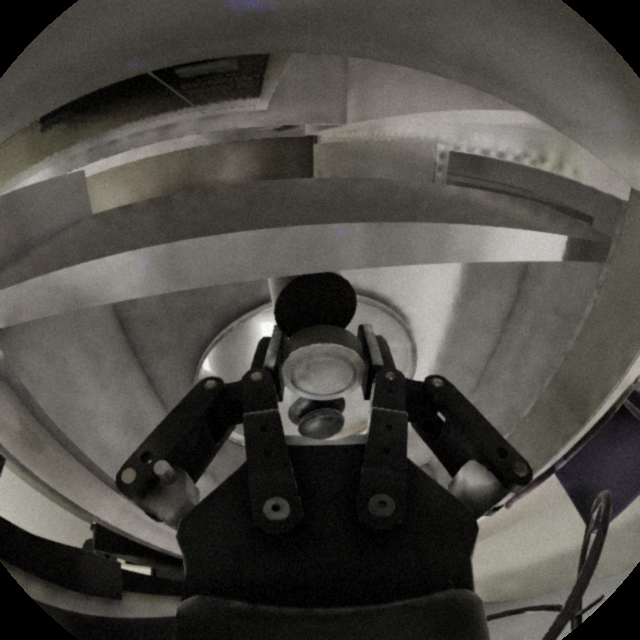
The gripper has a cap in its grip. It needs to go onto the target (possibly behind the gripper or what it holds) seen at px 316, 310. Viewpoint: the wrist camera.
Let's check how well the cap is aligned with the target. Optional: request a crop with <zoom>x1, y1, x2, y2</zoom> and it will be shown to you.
<zoom>210, 200, 420, 410</zoom>
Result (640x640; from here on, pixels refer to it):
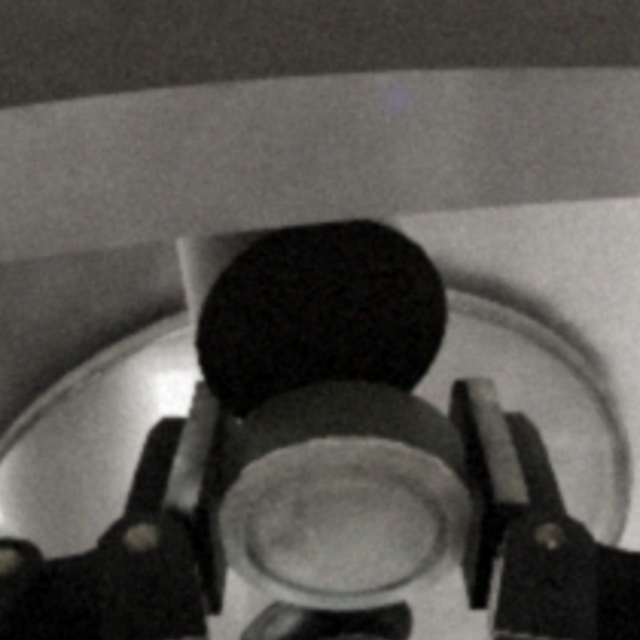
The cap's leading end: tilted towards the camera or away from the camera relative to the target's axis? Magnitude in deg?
0°
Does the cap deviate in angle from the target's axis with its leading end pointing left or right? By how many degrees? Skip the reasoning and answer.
right, 13°
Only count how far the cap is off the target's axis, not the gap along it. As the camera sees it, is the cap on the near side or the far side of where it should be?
the far side
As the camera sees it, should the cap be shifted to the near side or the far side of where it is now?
the near side
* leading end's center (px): (344, 475)
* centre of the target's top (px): (325, 335)
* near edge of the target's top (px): (284, 226)
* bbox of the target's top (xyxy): [194, 216, 447, 436]
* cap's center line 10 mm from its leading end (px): (345, 522)
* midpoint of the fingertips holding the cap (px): (342, 415)
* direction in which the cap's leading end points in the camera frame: [-0.02, -0.63, 0.78]
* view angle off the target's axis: 35°
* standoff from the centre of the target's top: 8 mm
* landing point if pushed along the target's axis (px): (332, 442)
